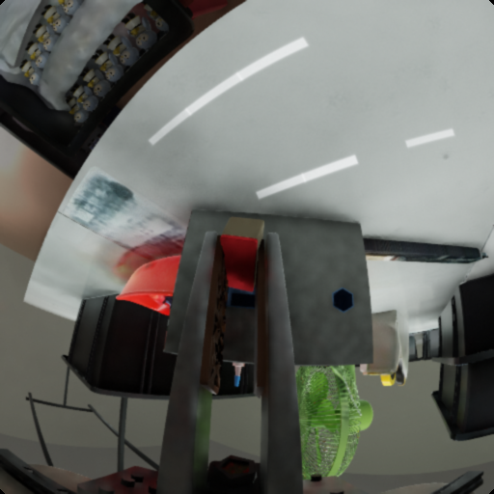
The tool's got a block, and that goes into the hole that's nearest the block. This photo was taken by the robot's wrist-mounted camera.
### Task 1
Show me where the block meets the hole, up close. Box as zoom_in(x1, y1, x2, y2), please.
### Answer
zoom_in(160, 190, 310, 340)
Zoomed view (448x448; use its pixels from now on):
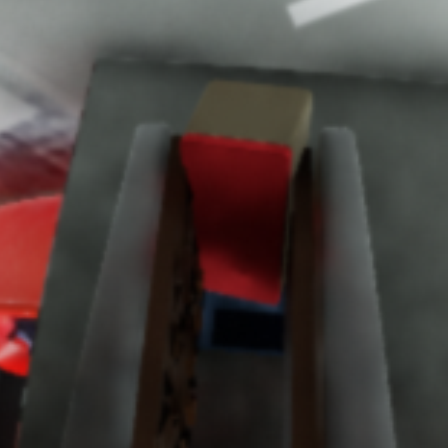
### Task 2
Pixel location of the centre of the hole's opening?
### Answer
(248, 312)
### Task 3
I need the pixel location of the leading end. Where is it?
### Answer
(248, 271)
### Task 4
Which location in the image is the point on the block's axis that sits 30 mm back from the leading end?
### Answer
(243, 134)
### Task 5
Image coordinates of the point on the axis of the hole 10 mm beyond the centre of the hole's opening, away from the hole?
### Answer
(248, 292)
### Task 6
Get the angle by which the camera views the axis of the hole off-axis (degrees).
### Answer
16.1°
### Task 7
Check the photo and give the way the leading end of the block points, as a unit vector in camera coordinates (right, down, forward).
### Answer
[0.01, 0.61, 0.80]
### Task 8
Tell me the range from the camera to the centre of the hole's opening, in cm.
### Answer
10.9 cm
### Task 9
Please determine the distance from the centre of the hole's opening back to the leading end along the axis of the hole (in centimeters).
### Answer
0.91 cm
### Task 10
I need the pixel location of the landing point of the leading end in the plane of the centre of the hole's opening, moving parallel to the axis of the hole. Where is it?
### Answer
(249, 291)
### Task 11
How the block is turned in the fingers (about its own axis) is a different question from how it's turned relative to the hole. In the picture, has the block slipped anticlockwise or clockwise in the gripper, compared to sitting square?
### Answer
clockwise
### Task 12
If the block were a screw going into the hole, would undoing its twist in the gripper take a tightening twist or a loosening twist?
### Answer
It would take a loosening twist of 15.2 degrees.
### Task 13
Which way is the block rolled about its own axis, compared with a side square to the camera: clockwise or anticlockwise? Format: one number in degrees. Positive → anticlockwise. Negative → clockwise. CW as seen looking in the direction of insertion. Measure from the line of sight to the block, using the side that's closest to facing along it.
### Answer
-19.3
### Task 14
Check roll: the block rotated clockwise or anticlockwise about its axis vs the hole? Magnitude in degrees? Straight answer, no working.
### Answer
Clockwise, 12.1°
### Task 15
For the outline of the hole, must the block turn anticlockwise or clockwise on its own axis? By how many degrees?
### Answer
Anticlockwise, 12.1°
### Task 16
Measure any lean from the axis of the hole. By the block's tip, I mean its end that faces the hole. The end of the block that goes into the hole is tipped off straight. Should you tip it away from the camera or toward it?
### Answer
away
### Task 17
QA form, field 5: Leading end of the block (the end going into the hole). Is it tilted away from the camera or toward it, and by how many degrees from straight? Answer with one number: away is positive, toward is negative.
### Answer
-9.9°
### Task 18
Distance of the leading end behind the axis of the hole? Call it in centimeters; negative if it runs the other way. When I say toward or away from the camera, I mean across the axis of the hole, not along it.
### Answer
0.34
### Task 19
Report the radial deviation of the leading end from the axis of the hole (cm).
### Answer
0.34 cm
